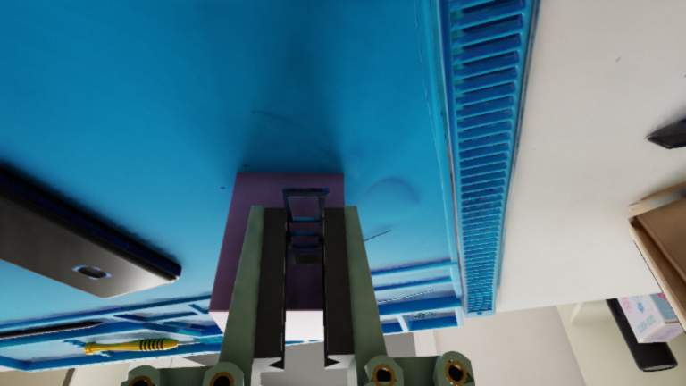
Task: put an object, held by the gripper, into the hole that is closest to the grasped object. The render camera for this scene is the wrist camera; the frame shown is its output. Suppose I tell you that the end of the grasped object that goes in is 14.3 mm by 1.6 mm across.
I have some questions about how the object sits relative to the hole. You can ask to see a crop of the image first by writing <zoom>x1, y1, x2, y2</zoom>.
<zoom>220, 140, 360, 280</zoom>
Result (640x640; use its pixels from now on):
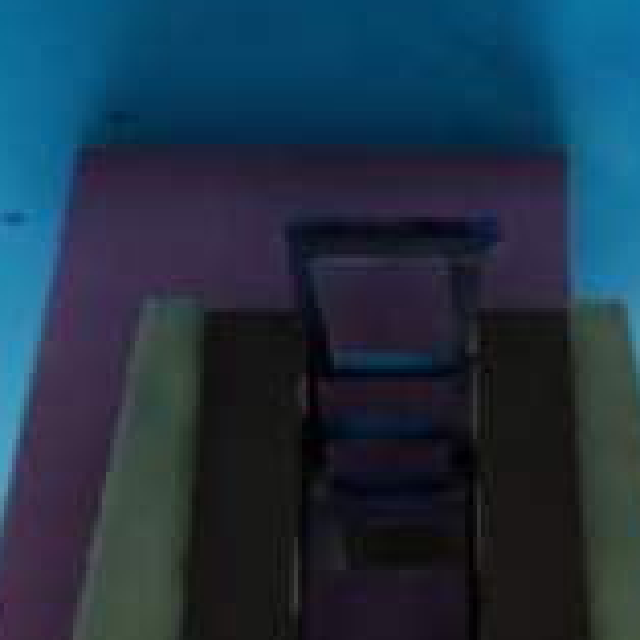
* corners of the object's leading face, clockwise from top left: (314, 481), (467, 480), (467, 495), (313, 497)
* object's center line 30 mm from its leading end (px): (380, 289)
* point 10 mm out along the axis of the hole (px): (431, 491)
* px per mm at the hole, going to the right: 11.2
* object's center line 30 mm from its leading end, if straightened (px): (373, 293)
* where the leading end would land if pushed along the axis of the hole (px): (392, 500)
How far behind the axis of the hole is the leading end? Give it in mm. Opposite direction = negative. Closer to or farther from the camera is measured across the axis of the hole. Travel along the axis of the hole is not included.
5
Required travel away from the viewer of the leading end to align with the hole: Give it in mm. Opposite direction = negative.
-5
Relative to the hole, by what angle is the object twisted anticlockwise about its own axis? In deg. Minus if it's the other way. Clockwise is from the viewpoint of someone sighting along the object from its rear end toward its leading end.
1
